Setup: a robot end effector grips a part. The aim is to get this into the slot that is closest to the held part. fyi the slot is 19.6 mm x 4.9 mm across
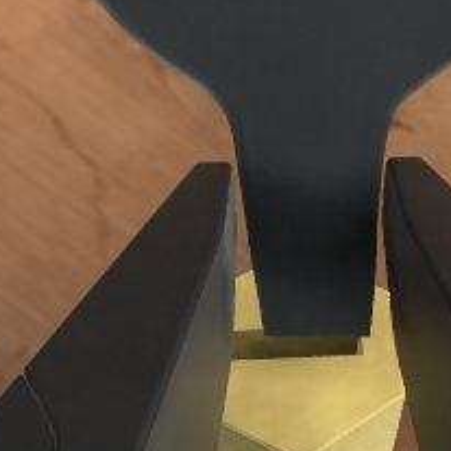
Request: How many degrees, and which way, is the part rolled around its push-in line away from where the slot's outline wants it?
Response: 6° clockwise.

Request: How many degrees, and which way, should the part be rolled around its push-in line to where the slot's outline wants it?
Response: 6° counterclockwise.

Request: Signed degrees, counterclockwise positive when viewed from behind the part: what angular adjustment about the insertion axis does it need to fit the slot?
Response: +6

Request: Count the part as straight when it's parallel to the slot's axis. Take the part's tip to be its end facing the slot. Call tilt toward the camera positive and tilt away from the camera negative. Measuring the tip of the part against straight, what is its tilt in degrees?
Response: +7°

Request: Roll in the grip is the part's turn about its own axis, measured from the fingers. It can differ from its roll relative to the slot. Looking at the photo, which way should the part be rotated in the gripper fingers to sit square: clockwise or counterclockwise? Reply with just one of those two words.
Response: counterclockwise

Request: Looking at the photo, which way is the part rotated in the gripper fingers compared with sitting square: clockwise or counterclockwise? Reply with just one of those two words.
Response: clockwise

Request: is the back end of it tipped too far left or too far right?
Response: left

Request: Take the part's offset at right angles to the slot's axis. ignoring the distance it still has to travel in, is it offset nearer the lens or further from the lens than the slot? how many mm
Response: nearer the lens, 4.3 mm

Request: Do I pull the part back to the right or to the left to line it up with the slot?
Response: left
